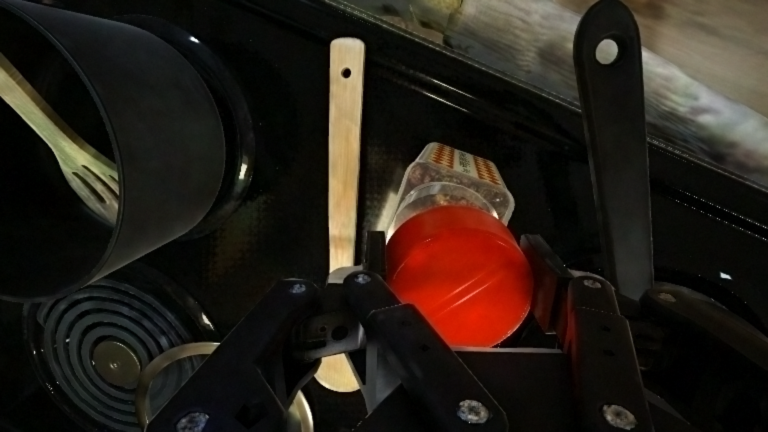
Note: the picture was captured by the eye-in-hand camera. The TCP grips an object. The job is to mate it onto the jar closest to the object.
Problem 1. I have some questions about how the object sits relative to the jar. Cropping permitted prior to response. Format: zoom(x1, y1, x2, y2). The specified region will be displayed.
zoom(300, 140, 570, 410)
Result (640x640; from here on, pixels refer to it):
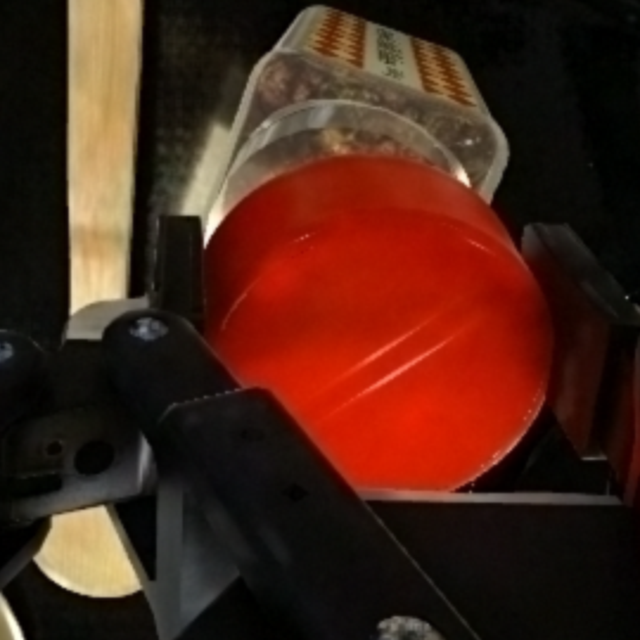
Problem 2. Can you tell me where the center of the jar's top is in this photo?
(337, 259)
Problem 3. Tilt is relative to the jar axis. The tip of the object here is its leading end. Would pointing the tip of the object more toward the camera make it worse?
Yes
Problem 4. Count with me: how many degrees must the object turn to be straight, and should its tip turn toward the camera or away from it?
7 degrees, away from the camera.
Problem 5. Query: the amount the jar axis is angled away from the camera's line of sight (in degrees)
20 deg
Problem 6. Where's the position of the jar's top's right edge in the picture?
(477, 271)
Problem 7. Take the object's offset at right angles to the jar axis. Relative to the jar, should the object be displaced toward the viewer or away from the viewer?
Toward the viewer
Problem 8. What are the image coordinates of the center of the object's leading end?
(353, 304)
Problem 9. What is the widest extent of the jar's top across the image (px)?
274 px
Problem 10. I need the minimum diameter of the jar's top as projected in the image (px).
253 px
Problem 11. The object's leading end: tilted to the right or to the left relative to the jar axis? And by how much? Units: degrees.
Left, 11 deg
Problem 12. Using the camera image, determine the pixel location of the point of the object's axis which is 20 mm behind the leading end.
(374, 370)
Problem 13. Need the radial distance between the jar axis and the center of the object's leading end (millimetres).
4.6 mm
